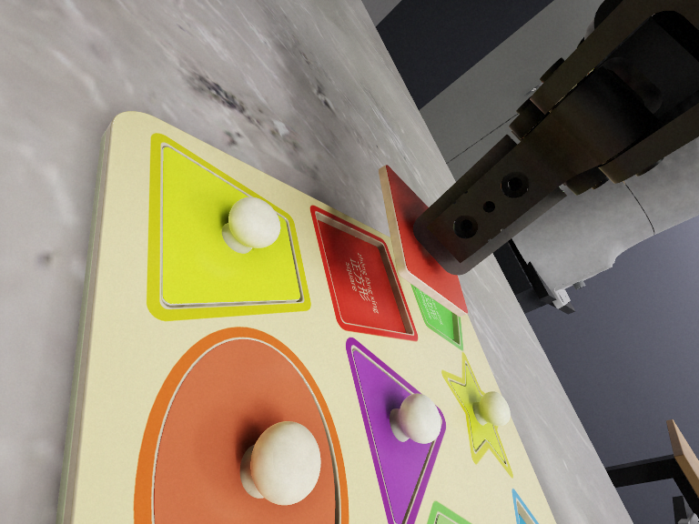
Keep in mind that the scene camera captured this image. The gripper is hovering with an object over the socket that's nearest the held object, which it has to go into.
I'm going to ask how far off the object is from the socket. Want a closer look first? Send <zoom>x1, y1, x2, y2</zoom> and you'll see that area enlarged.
<zoom>240, 130, 530, 420</zoom>
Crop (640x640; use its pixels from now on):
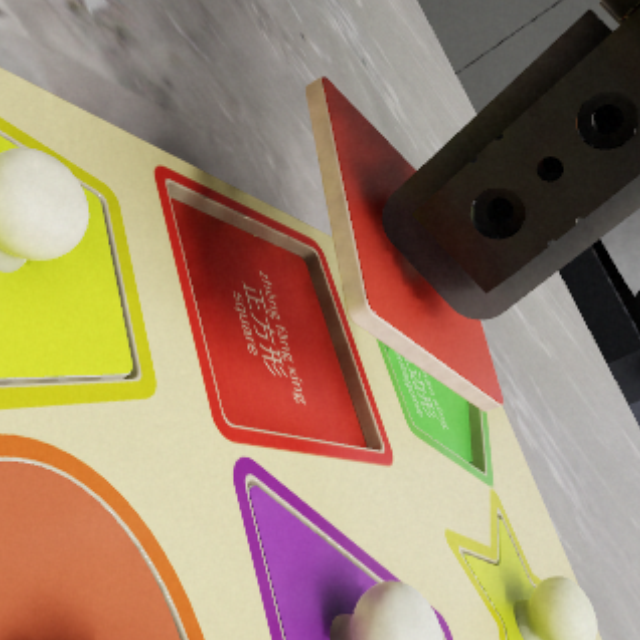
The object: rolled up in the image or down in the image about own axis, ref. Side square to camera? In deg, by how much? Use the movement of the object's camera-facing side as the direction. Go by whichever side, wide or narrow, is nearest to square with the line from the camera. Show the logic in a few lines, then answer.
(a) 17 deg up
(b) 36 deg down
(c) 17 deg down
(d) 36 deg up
Across its leading end, its midline runs from [373, 152] to [425, 373]
Square to the camera, that would run from [337, 131] to [457, 375]
So it's rolled about 36° up in the image
Answer: d
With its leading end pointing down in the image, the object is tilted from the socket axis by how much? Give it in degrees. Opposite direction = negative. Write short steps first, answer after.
Leading end at [397, 252]
10 mm back along its center line: [455, 224]
If it were straight, that would be at [452, 219]
The difference has a component of 6.2 px down in the image
At about 6.69 px/mm, that's 6.2 / 6.69 = 0.9 mm
Its back end leans asin(0.9 / 10) = 5° that way, so its leading end points up in the image
Answer: -5
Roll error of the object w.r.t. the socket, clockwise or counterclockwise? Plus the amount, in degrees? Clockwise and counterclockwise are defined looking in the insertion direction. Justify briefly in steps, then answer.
Across its leading end, its midline runs from [373, 152] to [425, 373]
Matched to the socket, that would run from [364, 143] to [435, 378]
So it's rolled about 9° clockwise
Answer: Clockwise, 9 deg
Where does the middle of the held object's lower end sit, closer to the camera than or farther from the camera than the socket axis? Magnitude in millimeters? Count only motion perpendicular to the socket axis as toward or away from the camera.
Closer, 0.6 mm
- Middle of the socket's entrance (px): [279, 320]
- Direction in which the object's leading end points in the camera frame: [-0.78, 0.40, 0.48]
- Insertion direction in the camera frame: [-0.74, 0.48, 0.48]
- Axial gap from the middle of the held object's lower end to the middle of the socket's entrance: 24.1 mm
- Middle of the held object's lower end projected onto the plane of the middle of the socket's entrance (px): [279, 323]
